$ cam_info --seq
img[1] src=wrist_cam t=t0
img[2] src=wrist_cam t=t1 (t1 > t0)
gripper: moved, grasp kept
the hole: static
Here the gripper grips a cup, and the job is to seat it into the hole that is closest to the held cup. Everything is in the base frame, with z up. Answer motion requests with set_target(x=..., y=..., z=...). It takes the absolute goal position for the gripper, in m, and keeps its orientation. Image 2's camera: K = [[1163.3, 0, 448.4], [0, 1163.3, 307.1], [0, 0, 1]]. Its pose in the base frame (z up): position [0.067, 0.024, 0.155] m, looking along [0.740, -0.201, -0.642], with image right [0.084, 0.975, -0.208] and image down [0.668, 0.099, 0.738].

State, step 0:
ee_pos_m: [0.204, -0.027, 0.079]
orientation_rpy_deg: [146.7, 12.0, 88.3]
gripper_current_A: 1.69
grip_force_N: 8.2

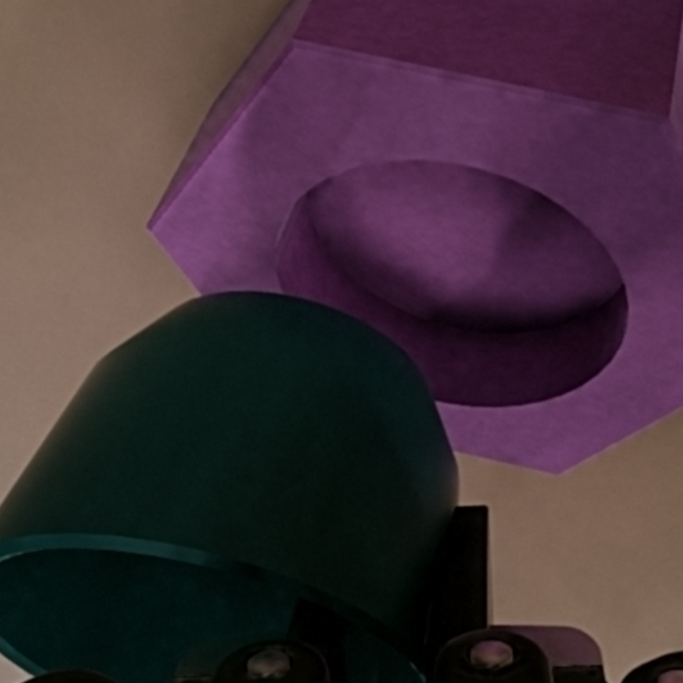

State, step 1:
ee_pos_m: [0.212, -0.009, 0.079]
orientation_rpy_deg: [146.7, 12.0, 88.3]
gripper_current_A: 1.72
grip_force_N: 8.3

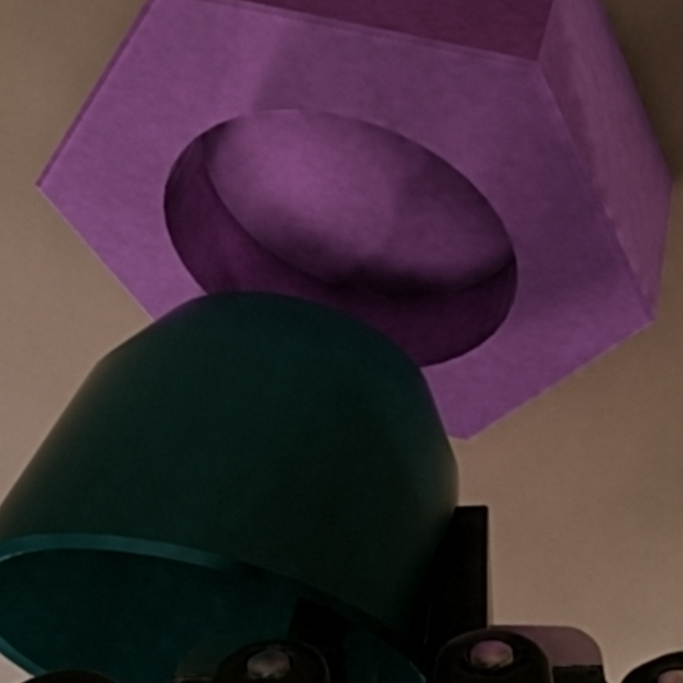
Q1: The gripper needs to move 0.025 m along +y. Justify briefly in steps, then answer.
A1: Now at [0.212, -0.009, 0.079]
Move by [0.000, 0.025, 0.000]
x: 0.212 + 0.000 = 0.212
y: -0.009 + 0.025 = 0.016
z: 0.079 + 0.000 = 0.079
Answer: set_target(x=0.212, y=0.016, z=0.079)
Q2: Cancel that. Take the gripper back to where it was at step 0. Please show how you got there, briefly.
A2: Now at [0.212, -0.009, 0.079]
Move by [-0.008, -0.018, 0.000]
x: 0.212 - 0.008 = 0.204
y: -0.009 - 0.018 = -0.027
z: 0.079 + 0.000 = 0.079
Answer: set_target(x=0.204, y=-0.027, z=0.079)
